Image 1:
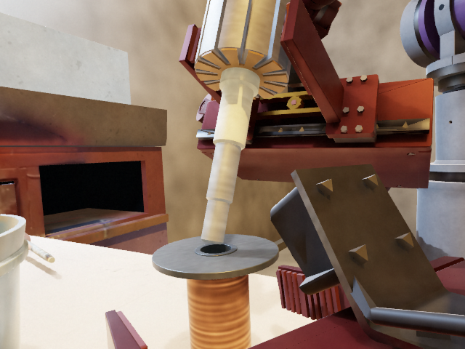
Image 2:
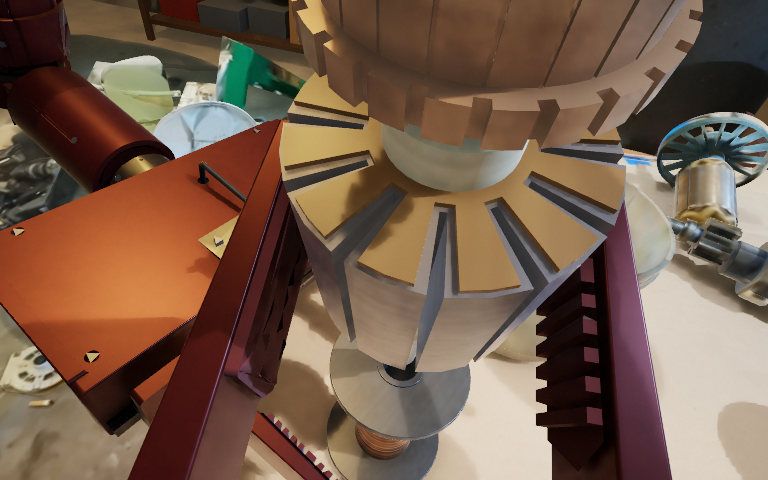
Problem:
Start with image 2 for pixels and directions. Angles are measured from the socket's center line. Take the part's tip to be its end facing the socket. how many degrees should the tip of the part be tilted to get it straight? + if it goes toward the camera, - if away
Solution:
+19°

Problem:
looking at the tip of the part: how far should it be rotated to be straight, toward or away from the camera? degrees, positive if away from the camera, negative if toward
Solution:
-19°

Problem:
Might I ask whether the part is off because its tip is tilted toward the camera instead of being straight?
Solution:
No

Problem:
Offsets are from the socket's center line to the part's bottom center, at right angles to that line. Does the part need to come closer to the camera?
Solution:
Yes.
